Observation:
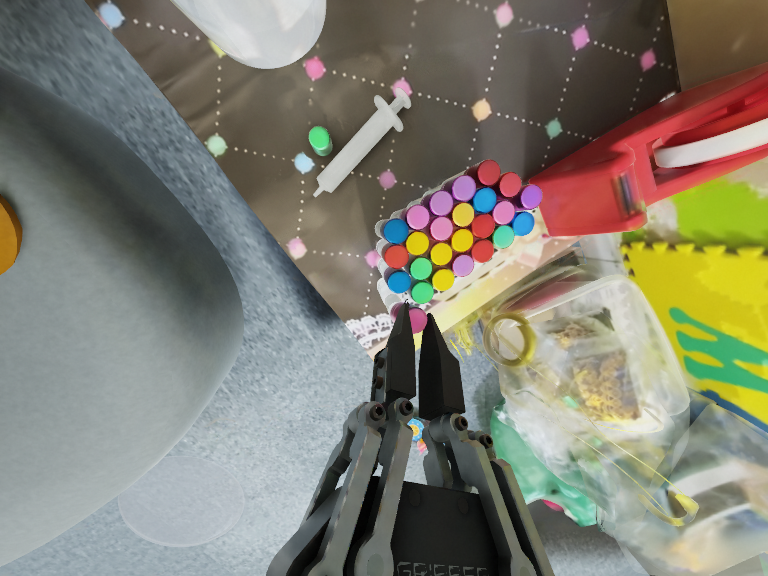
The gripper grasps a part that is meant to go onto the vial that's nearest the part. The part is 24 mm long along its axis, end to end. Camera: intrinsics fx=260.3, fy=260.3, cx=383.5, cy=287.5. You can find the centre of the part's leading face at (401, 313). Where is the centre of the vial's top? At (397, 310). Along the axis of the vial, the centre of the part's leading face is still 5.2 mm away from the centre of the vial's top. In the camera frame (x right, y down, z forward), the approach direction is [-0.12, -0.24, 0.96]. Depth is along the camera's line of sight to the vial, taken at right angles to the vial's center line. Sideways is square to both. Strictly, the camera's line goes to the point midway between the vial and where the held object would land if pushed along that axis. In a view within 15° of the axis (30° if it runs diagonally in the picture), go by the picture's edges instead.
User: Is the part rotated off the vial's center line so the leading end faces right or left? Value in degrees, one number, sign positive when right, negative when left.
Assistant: -13
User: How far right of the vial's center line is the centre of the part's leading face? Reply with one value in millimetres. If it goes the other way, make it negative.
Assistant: +1.7
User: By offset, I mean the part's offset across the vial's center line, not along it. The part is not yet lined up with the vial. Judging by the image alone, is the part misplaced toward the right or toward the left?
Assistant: Toward the right
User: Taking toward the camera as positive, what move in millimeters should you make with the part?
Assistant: 1.4 mm
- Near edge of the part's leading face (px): (395, 303)
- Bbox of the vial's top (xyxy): [388, 301, 405, 318]
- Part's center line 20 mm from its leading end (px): (413, 319)
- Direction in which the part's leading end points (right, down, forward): [-0.30, -0.11, 0.95]
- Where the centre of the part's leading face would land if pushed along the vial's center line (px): (400, 310)
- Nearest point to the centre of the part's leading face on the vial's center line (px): (398, 312)
